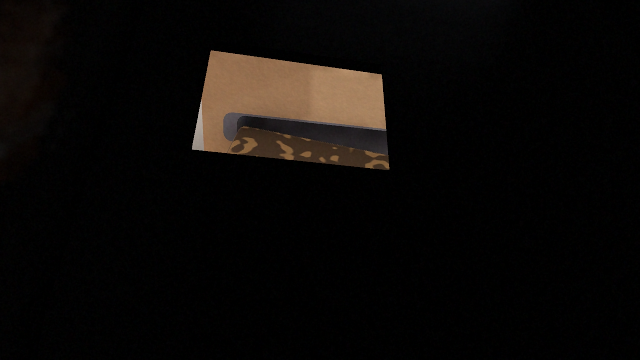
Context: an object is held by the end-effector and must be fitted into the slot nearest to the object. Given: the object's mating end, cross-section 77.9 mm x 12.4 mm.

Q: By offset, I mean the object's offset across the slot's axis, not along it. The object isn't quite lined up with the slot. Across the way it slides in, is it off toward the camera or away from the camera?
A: away
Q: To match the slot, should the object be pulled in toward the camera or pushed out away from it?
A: Pulled in
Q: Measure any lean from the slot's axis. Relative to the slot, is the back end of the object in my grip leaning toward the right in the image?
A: No
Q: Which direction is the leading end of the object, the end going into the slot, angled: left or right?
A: right
